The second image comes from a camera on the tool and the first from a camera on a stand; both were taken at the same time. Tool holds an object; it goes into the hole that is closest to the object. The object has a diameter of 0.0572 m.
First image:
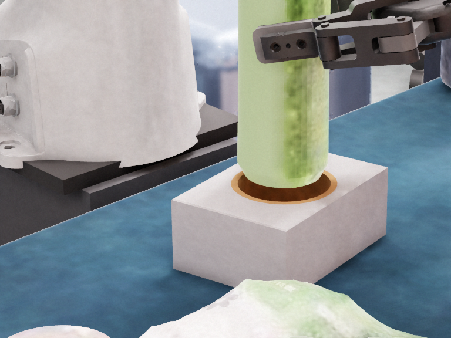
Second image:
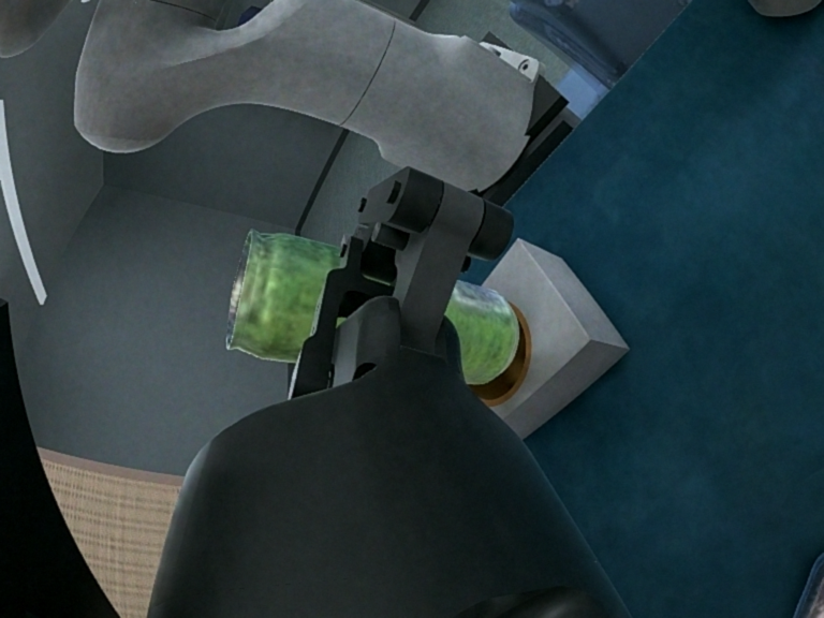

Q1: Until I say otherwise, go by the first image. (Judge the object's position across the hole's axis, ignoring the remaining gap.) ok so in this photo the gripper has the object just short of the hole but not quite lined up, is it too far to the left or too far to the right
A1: too far to the left
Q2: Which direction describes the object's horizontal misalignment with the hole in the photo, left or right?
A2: Left
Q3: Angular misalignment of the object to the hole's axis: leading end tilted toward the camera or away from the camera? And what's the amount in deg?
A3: 0°
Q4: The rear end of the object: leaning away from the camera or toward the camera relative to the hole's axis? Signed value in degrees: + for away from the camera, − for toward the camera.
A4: 0
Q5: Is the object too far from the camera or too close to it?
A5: Too far from the camera, by 9 mm.
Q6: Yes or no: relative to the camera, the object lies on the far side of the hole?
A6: Yes
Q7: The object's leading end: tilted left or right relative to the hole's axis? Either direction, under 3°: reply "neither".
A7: neither
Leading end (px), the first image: (282, 173)
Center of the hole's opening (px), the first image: (284, 182)
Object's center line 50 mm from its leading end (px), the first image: (283, 99)
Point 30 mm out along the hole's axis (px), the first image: (284, 138)
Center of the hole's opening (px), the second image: (490, 352)
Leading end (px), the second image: (490, 338)
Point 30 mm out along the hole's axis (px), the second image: (452, 346)
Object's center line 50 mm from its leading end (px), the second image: (423, 325)
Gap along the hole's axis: 3 mm
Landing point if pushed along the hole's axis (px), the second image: (493, 339)
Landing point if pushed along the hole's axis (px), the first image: (282, 177)
